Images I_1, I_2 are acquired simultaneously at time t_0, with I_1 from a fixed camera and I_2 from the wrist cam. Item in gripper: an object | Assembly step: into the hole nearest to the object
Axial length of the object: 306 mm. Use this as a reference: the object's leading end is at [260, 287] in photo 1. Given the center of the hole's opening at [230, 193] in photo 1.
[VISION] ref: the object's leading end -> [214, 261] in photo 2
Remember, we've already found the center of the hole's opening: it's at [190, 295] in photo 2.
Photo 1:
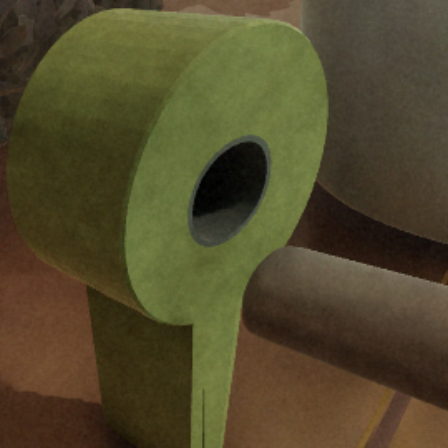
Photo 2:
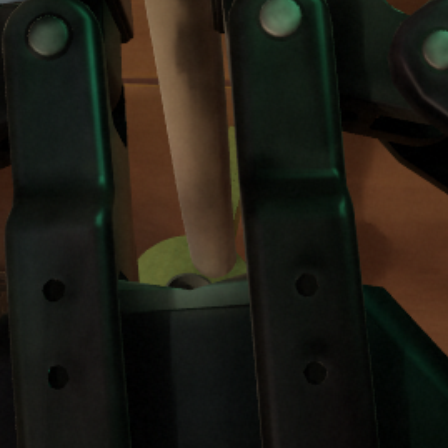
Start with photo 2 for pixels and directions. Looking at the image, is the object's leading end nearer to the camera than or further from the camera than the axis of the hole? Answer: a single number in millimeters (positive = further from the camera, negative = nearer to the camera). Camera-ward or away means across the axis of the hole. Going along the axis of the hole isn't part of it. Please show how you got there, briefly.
Photo 2: leading end at [214, 261], hole at [190, 295]
Photo 1: leading end at [260, 287], hole at [230, 193]
Let g be the gap along the axis, d the offset away from photo 2's camera, and s the offset to the right in photo 2
s ≈ 6.7 mm
In photo 2 it looks 9.3 mm out along the axis: 0.33 g + 0.94 d - 0.03 s = 9.3
In photo 1 it looks 8.3 mm out along the axis: 0.79 g + 0.44 d - 0.42 s = 8.3
Solving: g = 10.5 mm, d = 6.4 mm
Answer: 6.4
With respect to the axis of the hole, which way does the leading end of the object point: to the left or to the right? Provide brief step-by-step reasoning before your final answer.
Leading end at [214, 261]
50 mm back along its center line: [201, 185]
If it were straight, that would be at [217, 184]
The difference has a component of 15.7 px to the left
At about 4.31 px/mm, that's 15.7 / 4.31 = 3.6 mm
Its back end leans asin(3.6 / 50) = 4° that way, so its leading end points to the right
Answer: right
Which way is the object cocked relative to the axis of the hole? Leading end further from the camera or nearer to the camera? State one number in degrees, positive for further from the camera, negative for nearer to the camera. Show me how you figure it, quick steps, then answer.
If it were straight, the object would be seen about 21° from end-on
It's seen about 21° from end-on
Its back end leans 21 - 21 = 0°
Answer: 0
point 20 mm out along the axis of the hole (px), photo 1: [364, 233]
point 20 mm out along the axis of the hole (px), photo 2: [189, 270]
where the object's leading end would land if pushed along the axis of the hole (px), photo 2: [214, 274]
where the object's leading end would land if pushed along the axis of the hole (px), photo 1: [201, 262]
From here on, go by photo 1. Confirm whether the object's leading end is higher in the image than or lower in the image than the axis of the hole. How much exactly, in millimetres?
9.3 mm lower
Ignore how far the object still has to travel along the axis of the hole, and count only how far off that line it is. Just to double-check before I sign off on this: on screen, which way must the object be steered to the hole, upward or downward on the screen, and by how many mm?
Upward, 9.3 mm
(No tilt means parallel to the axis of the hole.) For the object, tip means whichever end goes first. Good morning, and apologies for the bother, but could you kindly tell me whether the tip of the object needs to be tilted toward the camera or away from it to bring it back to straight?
Away
